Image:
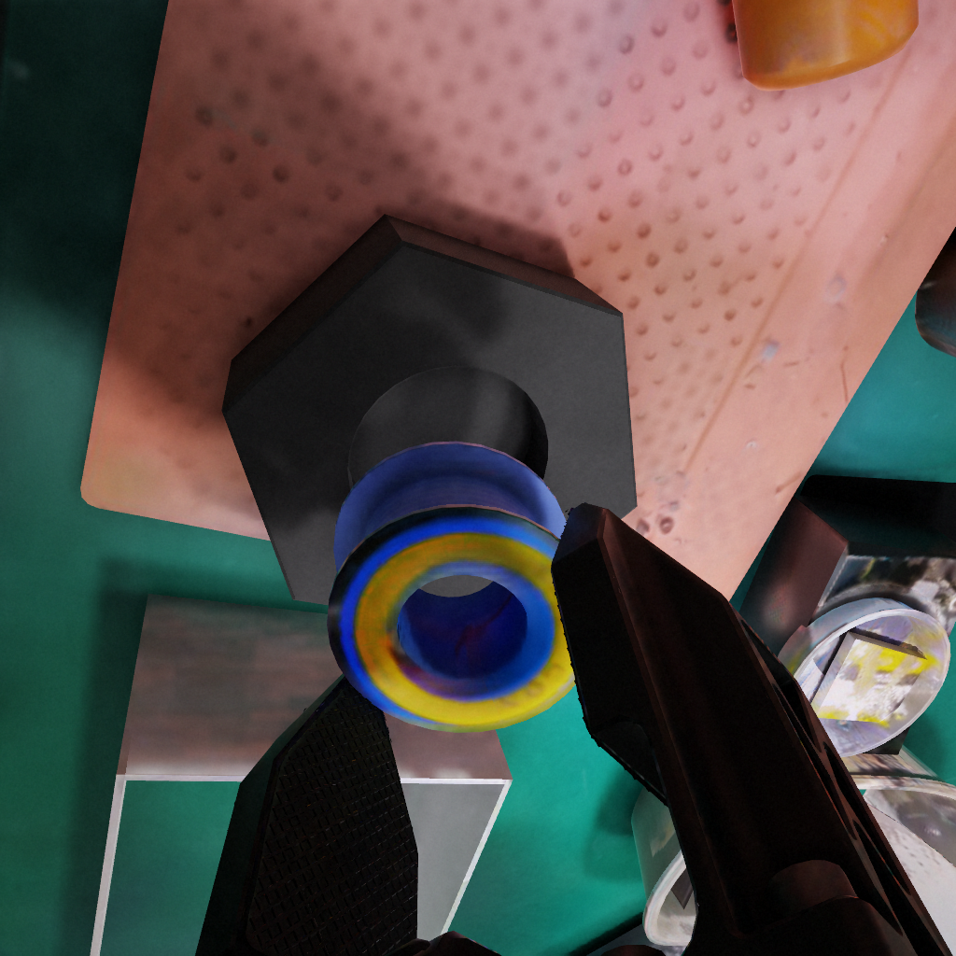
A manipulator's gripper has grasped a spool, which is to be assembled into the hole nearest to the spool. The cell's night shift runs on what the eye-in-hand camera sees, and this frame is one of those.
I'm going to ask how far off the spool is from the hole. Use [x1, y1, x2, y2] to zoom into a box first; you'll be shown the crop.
[200, 340, 650, 790]
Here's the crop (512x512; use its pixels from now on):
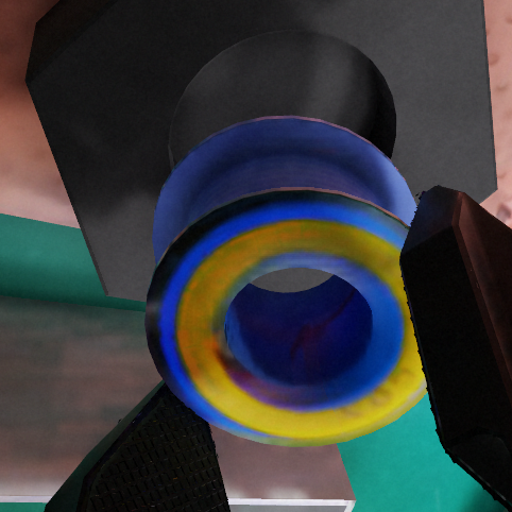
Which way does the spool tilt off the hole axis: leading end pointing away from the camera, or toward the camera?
away
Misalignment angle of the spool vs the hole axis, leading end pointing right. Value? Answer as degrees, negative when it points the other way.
12
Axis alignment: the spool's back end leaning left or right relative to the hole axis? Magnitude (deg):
12° left
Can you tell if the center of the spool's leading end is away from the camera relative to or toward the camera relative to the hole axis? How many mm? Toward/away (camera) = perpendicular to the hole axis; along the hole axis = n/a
1 mm away
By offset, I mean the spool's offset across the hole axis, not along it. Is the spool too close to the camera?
No.
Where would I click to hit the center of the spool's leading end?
[286, 238]
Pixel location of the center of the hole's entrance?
[285, 141]
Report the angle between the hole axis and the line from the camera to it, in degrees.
29
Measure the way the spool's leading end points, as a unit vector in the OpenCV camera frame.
[0.01, -0.46, 0.89]
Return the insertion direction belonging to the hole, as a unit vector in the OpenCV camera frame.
[-0.21, -0.46, 0.86]
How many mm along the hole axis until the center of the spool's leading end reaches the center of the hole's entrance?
28 mm
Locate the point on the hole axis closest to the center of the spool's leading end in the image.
[317, 220]
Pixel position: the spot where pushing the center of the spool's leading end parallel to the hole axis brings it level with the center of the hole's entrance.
[258, 157]
